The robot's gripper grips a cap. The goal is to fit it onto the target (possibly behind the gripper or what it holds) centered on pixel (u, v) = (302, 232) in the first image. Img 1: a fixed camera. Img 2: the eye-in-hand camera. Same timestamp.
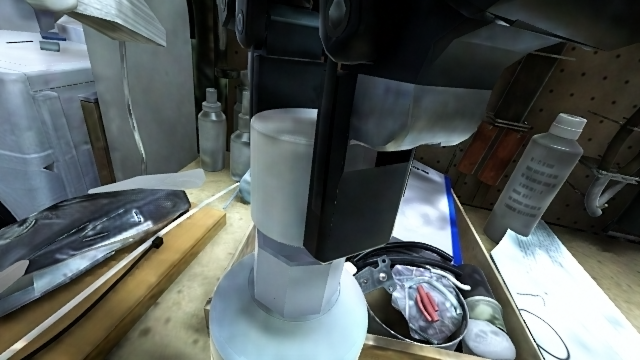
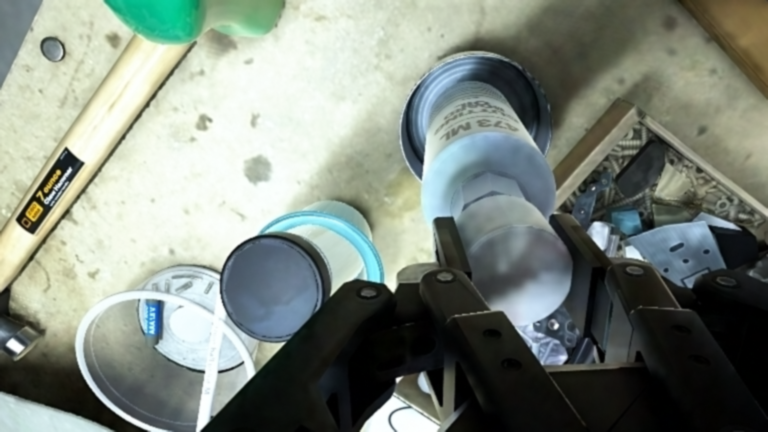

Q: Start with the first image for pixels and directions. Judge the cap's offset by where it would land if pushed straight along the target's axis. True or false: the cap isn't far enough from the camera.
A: False
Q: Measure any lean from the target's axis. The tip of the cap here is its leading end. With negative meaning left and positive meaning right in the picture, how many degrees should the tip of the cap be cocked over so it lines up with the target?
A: -3°
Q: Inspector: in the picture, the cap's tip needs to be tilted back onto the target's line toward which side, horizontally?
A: Left
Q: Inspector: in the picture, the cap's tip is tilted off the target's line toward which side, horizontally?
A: Right
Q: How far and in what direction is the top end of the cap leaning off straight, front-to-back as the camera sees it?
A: 5° away from the camera
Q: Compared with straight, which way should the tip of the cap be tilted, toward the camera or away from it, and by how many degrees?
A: Away from the camera, 5°
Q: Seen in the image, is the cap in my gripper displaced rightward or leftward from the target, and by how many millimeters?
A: Rightward, 1 mm
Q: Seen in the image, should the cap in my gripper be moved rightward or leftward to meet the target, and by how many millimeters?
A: Leftward, 1 mm
